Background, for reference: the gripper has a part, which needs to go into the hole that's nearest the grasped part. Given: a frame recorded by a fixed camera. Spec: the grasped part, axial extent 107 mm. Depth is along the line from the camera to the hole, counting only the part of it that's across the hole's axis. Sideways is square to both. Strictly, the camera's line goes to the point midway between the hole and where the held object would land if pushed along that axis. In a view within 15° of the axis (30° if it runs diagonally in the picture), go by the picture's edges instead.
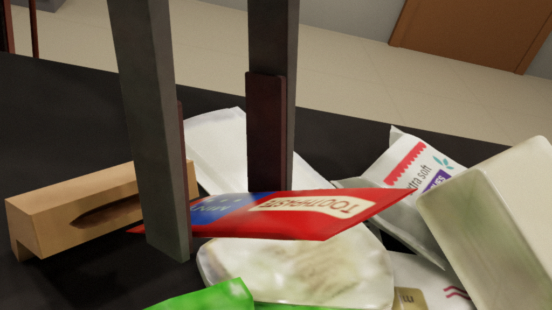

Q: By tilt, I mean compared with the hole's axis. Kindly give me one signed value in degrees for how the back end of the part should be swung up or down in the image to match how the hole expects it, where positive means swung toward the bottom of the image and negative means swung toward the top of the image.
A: +11°
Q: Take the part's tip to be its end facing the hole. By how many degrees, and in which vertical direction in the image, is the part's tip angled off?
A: 11° down
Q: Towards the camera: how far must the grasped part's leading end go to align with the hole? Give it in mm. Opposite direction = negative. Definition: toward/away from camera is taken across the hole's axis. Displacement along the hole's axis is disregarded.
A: 6.7
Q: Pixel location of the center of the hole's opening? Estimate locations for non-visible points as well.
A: (122, 206)
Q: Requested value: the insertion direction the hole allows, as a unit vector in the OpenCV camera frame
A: [-0.71, -0.11, 0.70]
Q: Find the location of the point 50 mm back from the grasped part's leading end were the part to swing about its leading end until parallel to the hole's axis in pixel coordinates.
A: (246, 238)
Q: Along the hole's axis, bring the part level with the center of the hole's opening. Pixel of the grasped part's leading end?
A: (139, 199)
